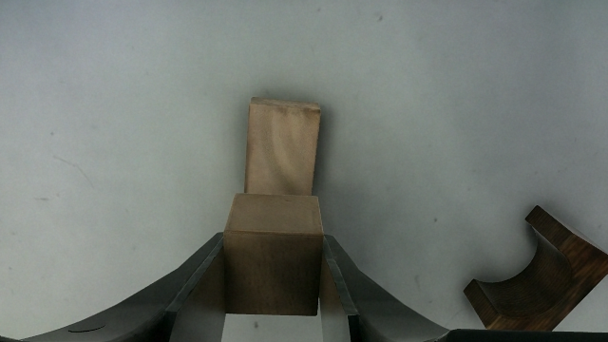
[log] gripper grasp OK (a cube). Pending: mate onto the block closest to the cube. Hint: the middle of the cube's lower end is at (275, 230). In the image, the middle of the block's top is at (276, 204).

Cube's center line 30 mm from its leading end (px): (272, 275)
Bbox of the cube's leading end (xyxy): [234, 192, 318, 266]
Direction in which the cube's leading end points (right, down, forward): [-0.03, -0.34, 0.94]
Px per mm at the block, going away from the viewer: 2.0
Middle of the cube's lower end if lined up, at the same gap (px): (275, 242)
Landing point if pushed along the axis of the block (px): (276, 194)
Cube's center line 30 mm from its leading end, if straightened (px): (272, 277)
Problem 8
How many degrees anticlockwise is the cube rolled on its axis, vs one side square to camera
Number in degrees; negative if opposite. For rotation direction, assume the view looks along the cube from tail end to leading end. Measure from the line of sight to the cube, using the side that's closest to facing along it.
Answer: +1.1
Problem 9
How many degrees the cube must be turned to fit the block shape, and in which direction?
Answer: 2.4° clockwise
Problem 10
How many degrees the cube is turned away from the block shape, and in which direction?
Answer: 2.4° counterclockwise
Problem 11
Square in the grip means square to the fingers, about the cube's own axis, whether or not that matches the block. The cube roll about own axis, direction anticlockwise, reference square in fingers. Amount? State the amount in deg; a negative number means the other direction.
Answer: -2.4
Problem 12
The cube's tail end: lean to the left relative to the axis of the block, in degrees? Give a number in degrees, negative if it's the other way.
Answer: +0.4
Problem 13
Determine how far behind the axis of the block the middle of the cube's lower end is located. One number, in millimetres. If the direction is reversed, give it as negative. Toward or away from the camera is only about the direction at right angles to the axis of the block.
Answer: -5
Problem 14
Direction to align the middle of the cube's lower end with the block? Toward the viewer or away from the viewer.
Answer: Away
